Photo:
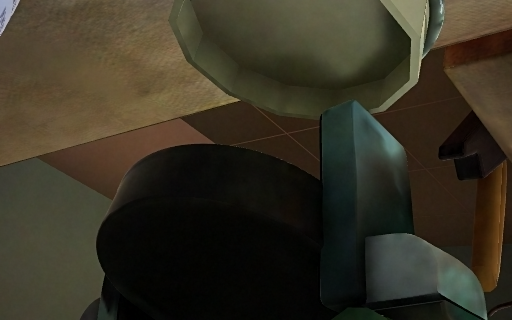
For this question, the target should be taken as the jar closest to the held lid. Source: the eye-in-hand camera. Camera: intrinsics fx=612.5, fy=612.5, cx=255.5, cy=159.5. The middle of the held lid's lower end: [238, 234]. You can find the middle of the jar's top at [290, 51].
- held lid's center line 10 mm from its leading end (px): [225, 277]
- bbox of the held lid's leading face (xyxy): [117, 143, 365, 304]
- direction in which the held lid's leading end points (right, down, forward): [0.23, -0.71, 0.67]
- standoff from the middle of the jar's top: 24.7 mm
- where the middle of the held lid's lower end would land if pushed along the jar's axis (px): [268, 129]
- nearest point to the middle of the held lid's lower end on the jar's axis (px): [254, 176]
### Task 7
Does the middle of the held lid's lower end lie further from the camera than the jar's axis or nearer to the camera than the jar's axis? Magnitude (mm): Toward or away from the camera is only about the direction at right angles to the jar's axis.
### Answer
28.8 mm further
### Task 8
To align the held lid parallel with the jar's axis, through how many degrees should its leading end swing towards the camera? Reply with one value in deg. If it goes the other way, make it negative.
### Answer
16
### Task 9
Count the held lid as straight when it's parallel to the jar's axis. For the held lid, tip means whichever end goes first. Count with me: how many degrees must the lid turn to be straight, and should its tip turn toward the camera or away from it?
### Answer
16 degrees, toward the camera.
